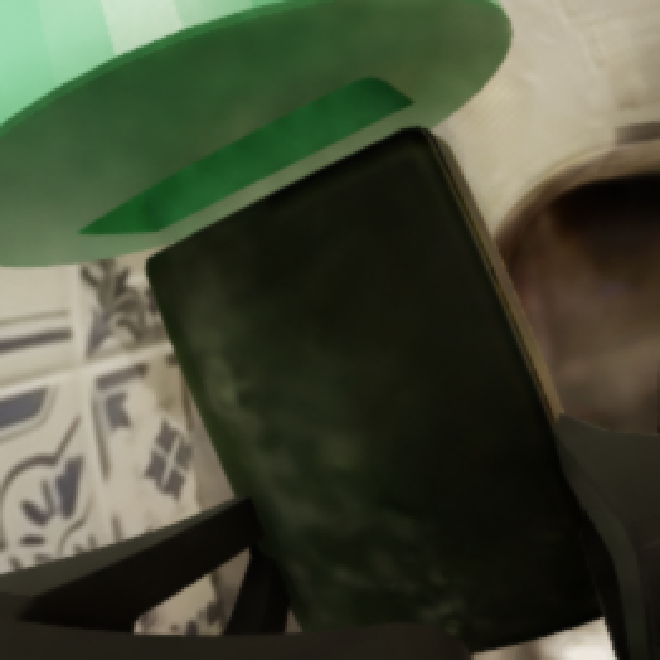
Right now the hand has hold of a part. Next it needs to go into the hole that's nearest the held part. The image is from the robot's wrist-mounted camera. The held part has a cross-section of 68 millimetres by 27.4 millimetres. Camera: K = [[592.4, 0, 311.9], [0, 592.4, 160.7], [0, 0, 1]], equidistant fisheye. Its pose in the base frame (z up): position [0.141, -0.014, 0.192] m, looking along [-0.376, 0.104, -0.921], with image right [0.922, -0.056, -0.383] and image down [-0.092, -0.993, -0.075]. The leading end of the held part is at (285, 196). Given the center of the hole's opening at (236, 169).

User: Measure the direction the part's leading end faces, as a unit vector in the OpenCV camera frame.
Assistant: [-0.38, -0.90, 0.23]

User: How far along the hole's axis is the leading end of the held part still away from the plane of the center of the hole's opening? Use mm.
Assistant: 8.2 mm

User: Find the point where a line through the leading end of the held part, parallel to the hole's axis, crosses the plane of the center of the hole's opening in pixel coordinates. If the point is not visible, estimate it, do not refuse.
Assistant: (271, 160)

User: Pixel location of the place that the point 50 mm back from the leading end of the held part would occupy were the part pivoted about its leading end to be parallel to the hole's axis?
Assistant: (373, 419)

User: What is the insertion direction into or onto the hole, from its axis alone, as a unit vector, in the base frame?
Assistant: [-0.34, 0.94, 0.00]

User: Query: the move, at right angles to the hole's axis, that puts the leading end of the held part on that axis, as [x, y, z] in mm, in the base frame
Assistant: [-5.1, -1.8, 6.2]

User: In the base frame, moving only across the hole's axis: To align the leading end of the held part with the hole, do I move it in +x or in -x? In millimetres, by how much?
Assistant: -x, 5.1 mm

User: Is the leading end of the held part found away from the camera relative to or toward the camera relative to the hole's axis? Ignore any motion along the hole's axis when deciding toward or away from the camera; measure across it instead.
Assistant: away

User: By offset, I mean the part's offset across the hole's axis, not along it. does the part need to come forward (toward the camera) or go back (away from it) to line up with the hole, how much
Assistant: forward, 3.3 mm

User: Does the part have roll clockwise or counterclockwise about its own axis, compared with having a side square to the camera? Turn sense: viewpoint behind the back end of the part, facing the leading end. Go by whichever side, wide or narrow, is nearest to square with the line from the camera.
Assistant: counterclockwise

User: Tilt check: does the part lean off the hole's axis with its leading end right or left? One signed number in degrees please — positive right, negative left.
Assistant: -1.0

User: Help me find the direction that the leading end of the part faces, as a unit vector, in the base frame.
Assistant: [-0.35, 0.94, 0.00]
